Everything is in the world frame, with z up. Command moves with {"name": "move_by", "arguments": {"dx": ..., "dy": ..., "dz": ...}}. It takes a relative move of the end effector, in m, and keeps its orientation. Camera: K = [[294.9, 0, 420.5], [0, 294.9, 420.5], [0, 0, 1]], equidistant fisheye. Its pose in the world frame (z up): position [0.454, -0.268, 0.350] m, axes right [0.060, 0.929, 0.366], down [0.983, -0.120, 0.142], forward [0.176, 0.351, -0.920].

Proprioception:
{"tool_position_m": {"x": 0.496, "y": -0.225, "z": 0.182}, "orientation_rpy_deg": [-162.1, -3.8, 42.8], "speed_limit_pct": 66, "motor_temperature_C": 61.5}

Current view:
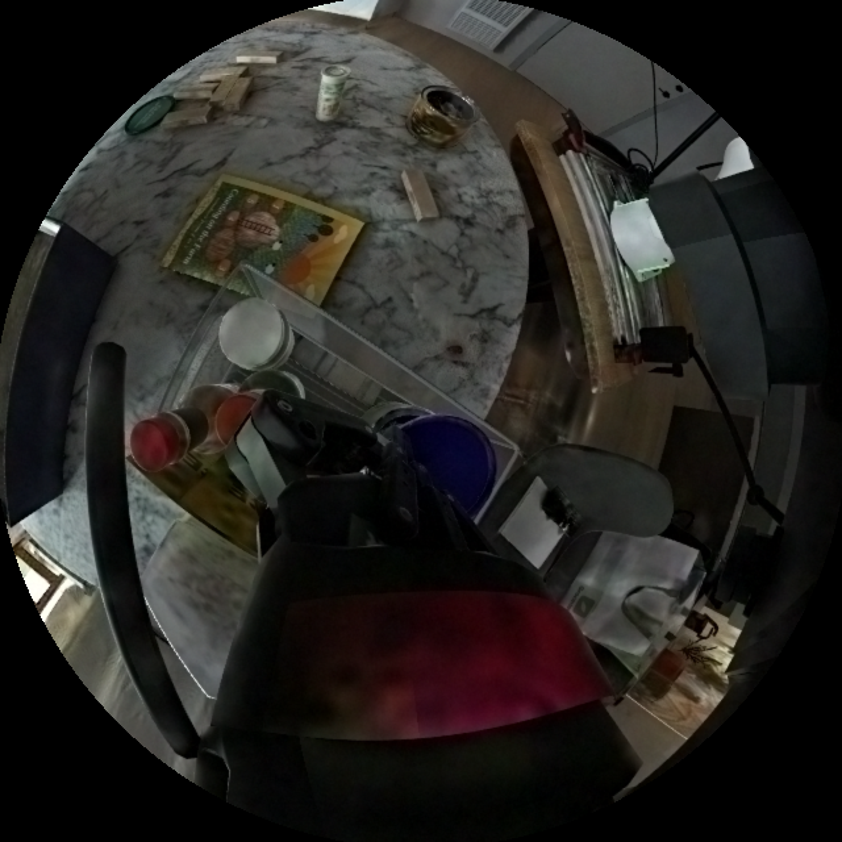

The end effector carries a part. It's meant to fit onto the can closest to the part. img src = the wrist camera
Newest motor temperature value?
61.5 C
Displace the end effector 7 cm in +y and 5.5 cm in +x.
{"name": "move_by", "arguments": {"dx": 0.055, "dy": 0.070, "dz": 0.000}}
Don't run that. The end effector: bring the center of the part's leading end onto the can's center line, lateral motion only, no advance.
{"name": "move_by", "arguments": {"dx": 0.004, "dy": 0.007, "dz": 0.000}}
